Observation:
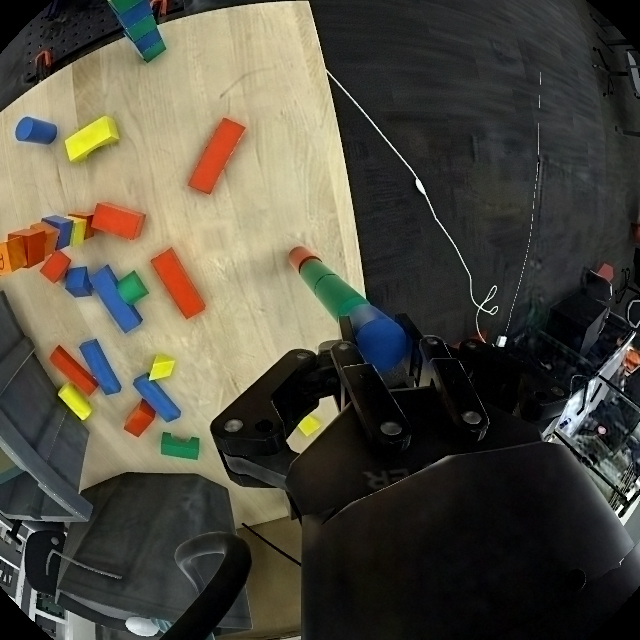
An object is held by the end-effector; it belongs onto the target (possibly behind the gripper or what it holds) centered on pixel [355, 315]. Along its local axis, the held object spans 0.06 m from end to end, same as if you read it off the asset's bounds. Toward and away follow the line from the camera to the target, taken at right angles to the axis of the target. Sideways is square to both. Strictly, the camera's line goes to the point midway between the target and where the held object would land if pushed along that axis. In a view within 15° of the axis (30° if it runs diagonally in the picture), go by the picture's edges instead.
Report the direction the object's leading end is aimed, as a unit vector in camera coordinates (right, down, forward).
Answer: [0.00, -0.18, 0.98]

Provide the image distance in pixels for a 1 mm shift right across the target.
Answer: 1.3

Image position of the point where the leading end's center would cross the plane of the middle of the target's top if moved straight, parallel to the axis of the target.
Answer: (355, 315)

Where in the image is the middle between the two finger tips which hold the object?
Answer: (371, 329)

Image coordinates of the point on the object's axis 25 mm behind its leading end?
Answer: (369, 331)

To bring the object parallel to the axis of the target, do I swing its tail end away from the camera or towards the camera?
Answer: away

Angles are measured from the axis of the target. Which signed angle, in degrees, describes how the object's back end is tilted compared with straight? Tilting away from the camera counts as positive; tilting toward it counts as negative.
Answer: -23°

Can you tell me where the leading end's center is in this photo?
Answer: (363, 324)

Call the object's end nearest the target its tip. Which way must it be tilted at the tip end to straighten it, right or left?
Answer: left

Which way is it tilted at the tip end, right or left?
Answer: right

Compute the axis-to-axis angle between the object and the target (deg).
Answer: 23
